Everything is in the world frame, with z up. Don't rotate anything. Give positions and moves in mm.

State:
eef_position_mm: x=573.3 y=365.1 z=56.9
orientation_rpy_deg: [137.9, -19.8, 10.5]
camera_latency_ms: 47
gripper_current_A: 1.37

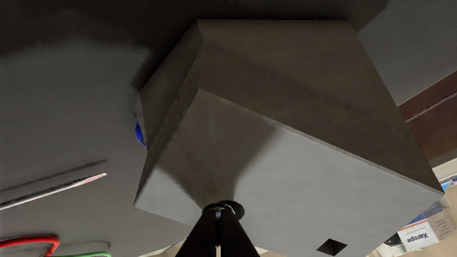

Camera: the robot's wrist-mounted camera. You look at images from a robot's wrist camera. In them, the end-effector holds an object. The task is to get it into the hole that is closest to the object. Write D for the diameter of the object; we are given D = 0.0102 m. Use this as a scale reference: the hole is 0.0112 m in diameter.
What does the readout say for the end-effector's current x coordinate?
573.3
